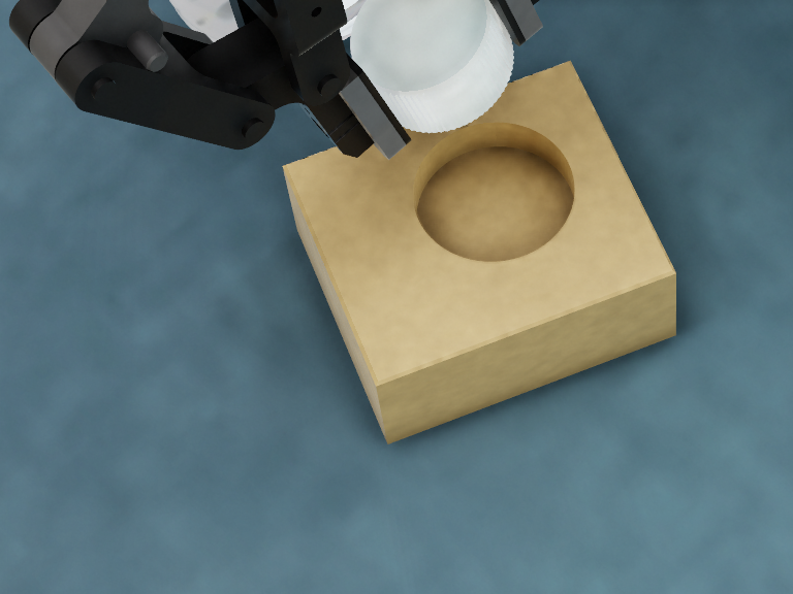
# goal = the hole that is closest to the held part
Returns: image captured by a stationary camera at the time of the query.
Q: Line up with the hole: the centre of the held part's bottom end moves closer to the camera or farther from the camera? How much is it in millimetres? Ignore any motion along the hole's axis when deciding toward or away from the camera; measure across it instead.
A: 14.1 mm closer
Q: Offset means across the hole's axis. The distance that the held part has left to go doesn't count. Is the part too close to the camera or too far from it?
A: Too far
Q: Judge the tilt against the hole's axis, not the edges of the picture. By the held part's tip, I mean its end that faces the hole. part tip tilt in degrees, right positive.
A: 14
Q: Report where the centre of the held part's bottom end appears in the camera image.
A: (443, 68)
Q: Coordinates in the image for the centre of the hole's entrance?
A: (493, 191)
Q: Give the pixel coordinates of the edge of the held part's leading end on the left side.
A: (373, 86)
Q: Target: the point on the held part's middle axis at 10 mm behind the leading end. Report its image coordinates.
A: (429, 46)
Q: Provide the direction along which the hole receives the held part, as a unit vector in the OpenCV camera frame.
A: [0.08, 0.48, 0.88]
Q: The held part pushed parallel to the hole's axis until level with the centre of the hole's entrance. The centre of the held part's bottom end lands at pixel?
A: (453, 142)
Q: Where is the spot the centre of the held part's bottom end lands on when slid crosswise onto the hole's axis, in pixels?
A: (485, 118)
